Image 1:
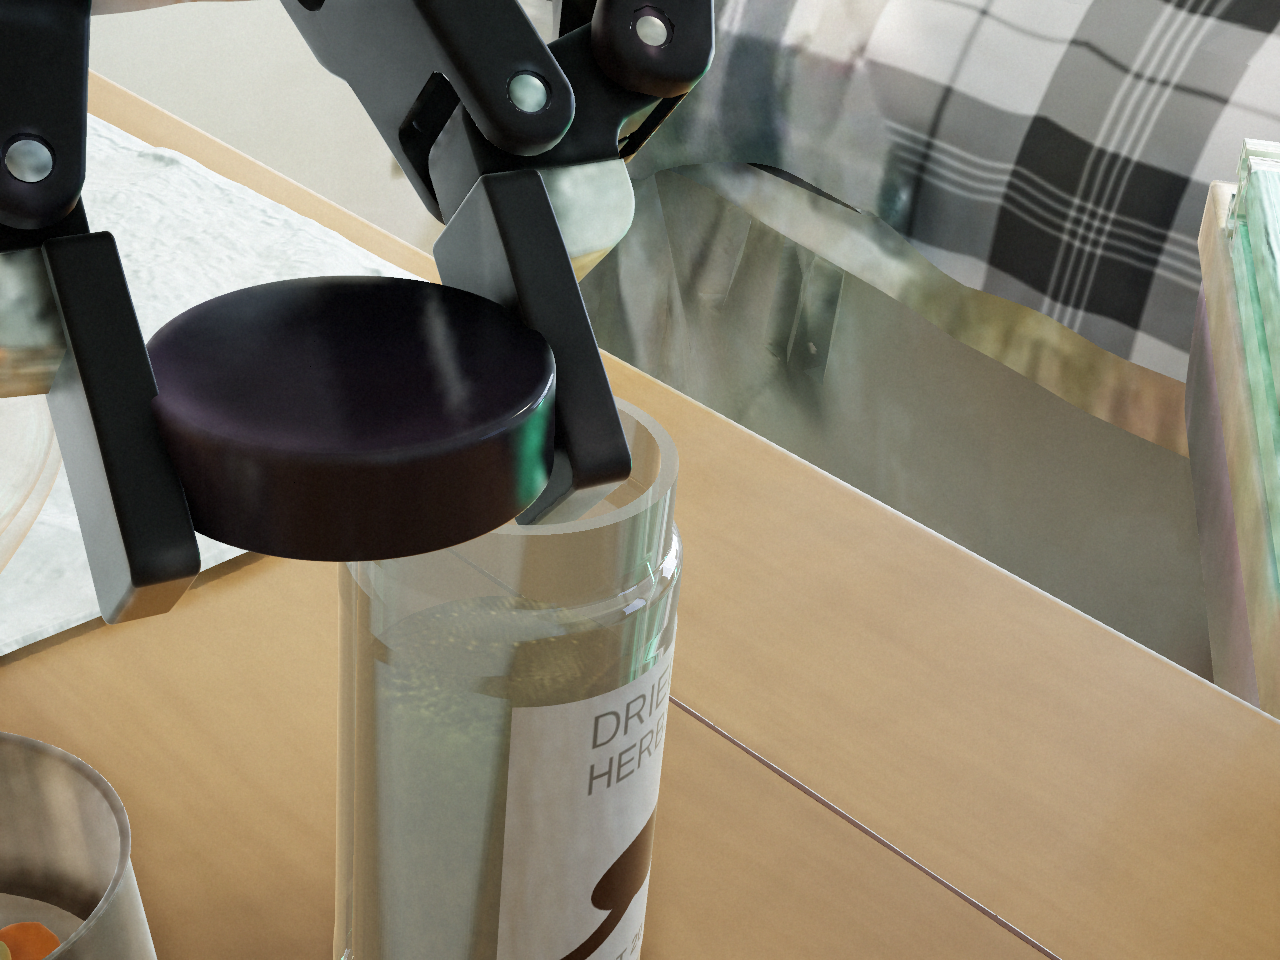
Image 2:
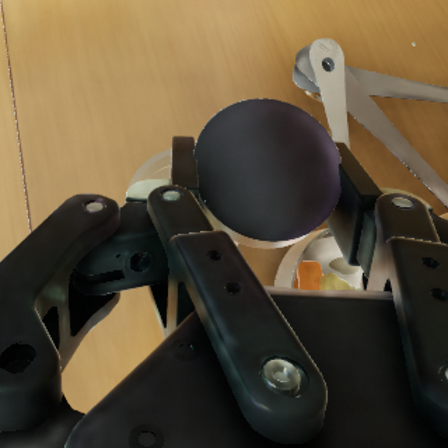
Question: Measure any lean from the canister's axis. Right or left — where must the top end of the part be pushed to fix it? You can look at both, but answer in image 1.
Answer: It must be pushed to the right.
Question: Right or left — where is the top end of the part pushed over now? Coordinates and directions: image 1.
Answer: It is pushed over to the left.
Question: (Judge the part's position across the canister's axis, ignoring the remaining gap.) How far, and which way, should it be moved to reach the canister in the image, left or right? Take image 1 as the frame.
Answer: 18.7 mm right
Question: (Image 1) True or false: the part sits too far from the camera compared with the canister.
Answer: False
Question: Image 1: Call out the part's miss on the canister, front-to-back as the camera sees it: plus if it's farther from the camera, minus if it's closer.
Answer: -16.1 mm
